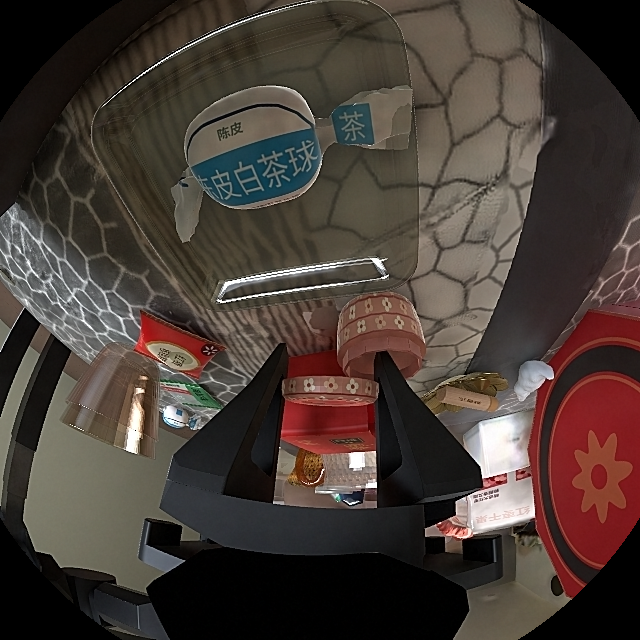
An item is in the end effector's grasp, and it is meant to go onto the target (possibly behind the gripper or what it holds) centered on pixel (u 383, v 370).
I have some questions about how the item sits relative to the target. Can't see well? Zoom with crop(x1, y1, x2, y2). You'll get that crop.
crop(150, 240, 490, 580)
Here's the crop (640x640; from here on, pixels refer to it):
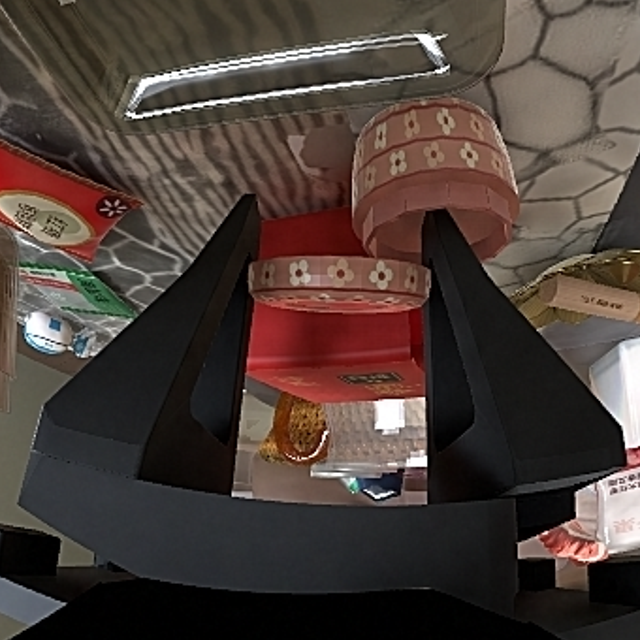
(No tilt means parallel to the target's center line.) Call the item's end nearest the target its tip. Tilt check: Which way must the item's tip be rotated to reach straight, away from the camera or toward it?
The tip must be rotated 14.8° away from the camera.
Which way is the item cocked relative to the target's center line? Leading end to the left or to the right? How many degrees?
Right, 2.6°
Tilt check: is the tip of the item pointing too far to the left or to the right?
right
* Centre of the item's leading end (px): (339, 272)
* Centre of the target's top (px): (439, 244)
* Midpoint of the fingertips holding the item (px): (341, 210)
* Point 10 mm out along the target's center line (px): (442, 280)
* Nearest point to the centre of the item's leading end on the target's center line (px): (441, 269)
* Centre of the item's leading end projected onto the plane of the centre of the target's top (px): (339, 247)
